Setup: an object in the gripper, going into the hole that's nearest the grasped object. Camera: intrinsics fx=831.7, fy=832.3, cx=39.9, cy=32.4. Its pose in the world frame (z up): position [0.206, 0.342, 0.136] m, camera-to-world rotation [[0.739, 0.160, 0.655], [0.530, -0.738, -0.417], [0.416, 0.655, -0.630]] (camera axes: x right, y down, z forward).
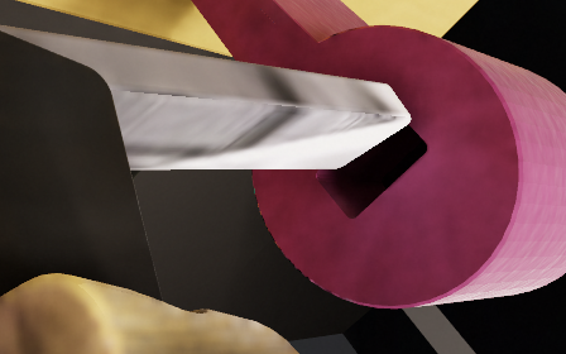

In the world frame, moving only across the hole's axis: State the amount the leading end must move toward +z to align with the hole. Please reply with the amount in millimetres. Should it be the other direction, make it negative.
+3.8

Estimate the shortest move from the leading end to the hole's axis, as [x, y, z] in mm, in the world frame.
[0.0, -4.7, 3.8]

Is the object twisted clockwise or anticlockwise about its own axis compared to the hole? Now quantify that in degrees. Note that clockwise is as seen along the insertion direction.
Clockwise, 10°

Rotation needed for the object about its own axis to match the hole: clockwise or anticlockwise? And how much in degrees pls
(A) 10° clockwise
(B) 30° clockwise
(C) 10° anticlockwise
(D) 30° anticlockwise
C

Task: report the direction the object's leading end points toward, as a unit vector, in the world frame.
[1.00, 0.01, -0.07]

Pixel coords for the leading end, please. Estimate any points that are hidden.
(366,126)

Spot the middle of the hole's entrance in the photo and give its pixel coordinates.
(369,162)

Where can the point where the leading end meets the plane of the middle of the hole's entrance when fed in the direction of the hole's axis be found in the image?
(373,127)

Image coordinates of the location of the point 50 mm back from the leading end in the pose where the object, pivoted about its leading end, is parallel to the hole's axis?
(187,94)

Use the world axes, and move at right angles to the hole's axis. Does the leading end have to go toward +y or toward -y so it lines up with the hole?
-y

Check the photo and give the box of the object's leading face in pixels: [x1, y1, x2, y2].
[319, 82, 416, 169]

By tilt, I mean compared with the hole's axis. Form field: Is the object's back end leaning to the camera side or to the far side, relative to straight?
The back end leans 3° to the camera side.

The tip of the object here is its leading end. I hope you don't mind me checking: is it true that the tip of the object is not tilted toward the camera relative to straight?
Yes
